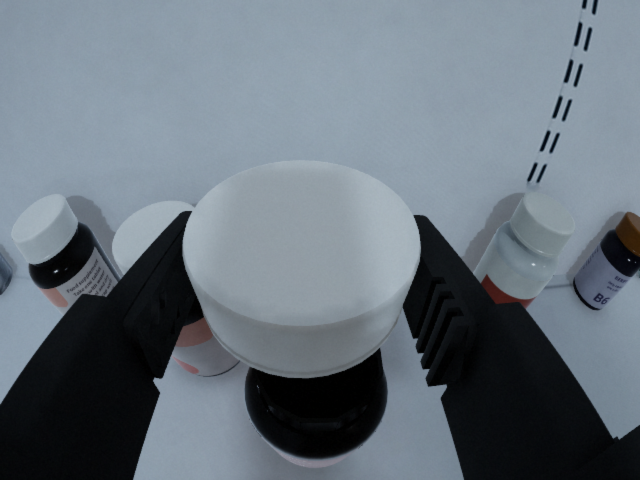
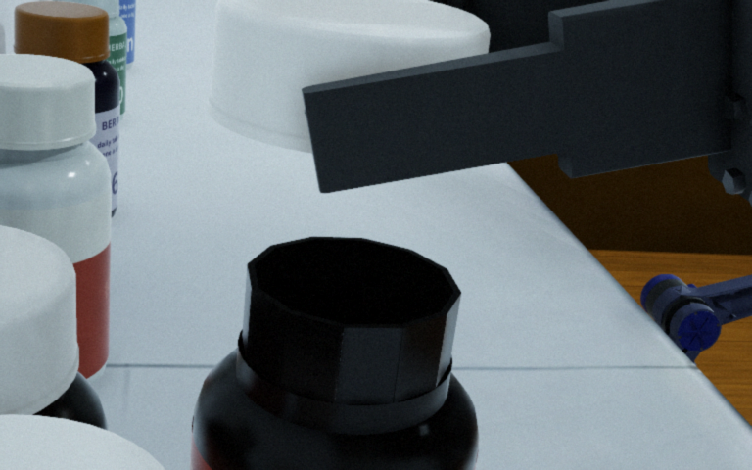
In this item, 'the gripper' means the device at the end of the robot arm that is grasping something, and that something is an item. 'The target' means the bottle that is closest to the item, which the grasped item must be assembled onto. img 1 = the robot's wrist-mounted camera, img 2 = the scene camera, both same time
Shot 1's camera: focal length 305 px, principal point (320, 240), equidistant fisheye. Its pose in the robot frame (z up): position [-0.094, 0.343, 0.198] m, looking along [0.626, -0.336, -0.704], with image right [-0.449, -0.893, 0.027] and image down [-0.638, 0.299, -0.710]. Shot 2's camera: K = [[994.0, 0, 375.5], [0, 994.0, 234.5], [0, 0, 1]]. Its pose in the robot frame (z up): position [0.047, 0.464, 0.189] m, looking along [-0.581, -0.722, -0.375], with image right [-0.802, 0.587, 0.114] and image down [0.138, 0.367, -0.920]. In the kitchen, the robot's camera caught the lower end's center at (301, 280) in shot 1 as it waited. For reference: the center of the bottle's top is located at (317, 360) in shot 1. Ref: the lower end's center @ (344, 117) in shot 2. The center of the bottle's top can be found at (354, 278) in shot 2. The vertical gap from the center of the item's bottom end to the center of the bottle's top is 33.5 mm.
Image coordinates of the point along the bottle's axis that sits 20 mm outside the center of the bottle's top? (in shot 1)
(319, 330)
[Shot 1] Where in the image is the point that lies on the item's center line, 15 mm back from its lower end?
(301, 234)
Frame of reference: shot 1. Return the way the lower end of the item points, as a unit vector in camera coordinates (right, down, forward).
[-0.04, 0.71, 0.70]
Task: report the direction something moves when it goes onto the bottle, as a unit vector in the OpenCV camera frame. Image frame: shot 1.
[-0.03, 0.71, 0.70]
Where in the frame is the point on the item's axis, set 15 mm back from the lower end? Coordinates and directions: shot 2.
(352, 33)
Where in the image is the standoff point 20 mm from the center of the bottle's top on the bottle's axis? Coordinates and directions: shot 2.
(365, 181)
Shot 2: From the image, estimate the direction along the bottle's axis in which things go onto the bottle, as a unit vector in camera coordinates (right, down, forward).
[-0.11, 0.92, 0.38]
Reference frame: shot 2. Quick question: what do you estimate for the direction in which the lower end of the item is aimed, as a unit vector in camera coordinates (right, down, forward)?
[-0.11, 0.93, 0.36]
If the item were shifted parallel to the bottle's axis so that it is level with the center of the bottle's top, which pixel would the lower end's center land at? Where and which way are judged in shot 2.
(326, 287)
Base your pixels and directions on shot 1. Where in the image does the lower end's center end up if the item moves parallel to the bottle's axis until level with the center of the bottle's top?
(303, 343)
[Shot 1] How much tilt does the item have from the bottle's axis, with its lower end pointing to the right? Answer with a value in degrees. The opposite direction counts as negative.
-1
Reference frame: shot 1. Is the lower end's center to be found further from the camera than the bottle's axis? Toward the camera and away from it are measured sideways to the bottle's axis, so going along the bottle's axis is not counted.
Yes
